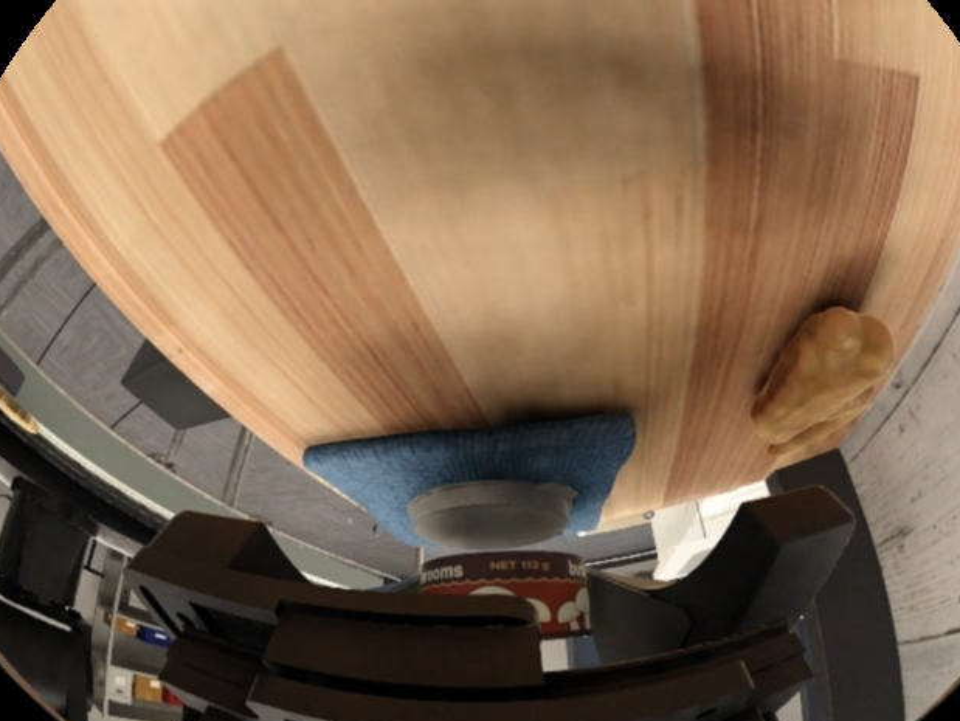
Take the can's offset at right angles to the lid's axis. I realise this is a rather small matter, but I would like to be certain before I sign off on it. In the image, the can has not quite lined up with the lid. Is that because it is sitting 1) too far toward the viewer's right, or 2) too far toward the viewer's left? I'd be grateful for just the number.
1

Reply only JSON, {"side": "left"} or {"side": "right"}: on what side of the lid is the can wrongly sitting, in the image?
{"side": "right"}

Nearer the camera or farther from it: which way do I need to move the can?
Nearer the camera.

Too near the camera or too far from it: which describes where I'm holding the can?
Too far from it.
